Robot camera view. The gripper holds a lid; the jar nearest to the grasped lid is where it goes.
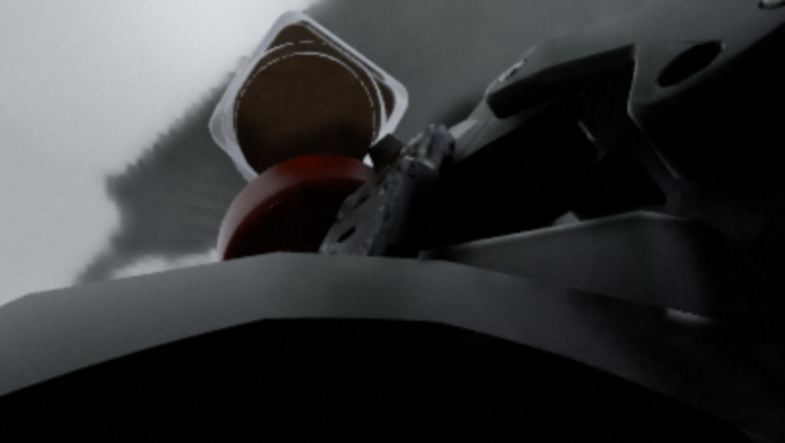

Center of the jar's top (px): (305, 125)
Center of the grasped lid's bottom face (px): (316, 246)
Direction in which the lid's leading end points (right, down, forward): [-0.18, -0.36, 0.92]
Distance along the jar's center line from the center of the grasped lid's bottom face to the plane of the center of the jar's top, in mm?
Unclear from nearly end-on: probably 0 to 15 mm. A look from the side would settle it.
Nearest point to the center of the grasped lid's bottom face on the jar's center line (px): (303, 131)
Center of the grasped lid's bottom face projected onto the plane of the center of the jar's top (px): (317, 233)
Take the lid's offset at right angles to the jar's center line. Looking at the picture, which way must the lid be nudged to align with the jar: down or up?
Up
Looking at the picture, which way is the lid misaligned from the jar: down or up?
Down
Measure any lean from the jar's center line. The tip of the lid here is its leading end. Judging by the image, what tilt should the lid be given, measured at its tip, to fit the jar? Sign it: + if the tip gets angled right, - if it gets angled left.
10°
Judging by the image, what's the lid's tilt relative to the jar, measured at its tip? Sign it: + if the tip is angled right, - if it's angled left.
-10°
